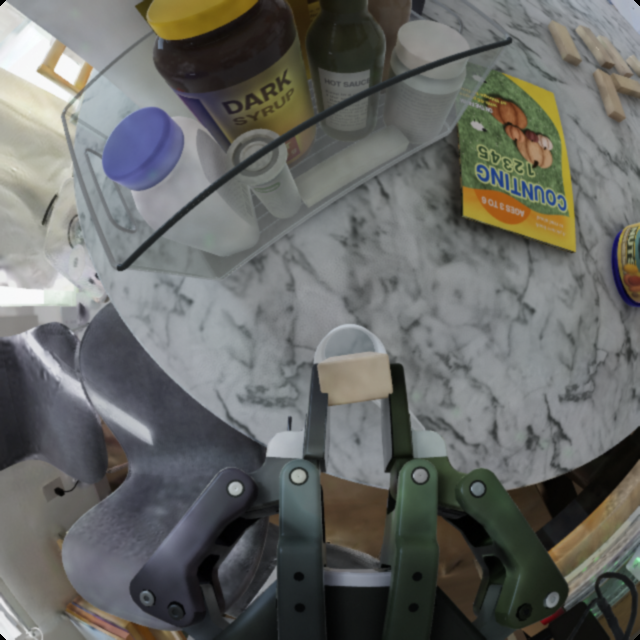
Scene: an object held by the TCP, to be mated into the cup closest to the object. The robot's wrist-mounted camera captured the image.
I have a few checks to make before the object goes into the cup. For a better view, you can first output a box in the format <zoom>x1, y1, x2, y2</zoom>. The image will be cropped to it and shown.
<zoom>270, 290, 430, 450</zoom>
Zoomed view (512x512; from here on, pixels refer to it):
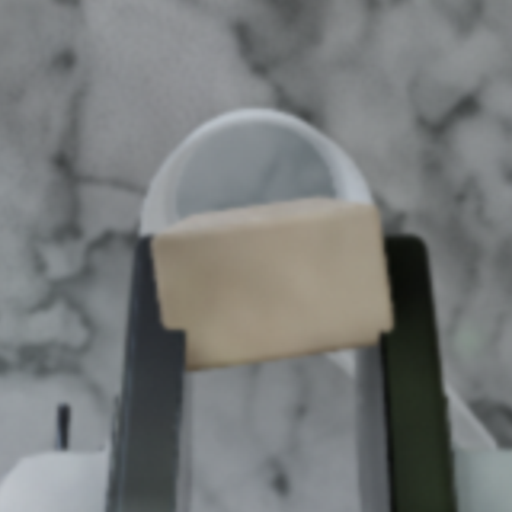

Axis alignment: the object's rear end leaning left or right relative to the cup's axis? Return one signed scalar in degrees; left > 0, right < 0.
0

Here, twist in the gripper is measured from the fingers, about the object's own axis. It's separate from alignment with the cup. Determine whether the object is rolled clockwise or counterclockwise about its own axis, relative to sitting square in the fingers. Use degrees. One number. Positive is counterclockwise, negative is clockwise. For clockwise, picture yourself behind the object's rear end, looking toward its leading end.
9

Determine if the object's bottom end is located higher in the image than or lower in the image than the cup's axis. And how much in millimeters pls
0.4 mm higher

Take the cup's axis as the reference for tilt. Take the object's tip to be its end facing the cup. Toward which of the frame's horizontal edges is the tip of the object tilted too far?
Toward the bottom edge

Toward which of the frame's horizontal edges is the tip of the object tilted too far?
Toward the bottom edge

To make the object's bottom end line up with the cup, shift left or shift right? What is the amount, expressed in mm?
0.2 mm left

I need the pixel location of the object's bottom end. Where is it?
(261, 247)

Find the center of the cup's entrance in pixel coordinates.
(259, 235)

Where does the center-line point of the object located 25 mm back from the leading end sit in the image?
(264, 257)

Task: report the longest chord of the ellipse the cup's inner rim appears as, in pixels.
226

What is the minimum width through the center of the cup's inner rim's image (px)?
220

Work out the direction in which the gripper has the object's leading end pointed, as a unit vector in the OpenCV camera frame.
[0.08, 0.09, 0.99]

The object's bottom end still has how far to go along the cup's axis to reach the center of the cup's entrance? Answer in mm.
Can't tell exactly when looking along the axis: about 0 to 20 mm. A side view would settle it.

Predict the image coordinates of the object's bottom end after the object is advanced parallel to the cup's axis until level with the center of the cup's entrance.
(259, 233)
